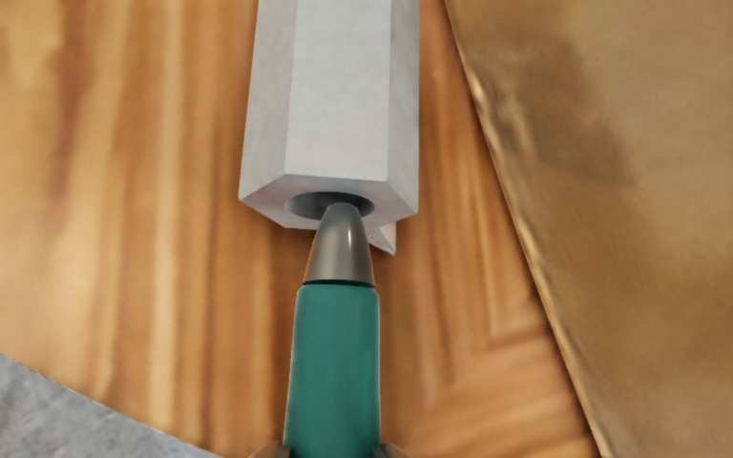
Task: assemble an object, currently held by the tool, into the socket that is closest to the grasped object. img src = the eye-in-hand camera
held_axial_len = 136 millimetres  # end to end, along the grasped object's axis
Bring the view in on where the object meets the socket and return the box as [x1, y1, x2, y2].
[150, 18, 590, 458]
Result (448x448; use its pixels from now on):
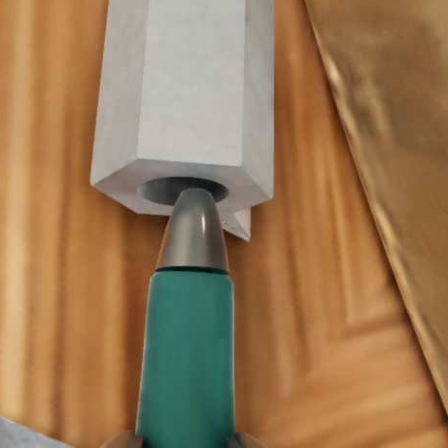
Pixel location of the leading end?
(196, 191)
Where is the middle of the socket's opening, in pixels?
(183, 192)
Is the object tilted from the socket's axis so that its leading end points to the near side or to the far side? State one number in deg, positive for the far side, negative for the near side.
-4
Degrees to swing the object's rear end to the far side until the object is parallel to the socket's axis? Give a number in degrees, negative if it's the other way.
-4
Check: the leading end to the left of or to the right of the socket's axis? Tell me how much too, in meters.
0.0017 m right
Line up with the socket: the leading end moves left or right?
Left
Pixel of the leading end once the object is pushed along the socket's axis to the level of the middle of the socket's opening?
(196, 181)
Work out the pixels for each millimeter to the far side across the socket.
2.6
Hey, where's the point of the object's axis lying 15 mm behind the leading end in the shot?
(190, 314)
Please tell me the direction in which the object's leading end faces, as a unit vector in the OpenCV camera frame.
[0.03, -0.97, 0.25]
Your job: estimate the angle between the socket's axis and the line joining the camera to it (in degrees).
70
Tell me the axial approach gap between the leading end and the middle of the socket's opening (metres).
0.0012
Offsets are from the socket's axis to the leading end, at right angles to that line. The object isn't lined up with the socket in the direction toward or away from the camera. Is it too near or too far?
Too near
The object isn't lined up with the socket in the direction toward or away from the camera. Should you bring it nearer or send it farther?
Farther
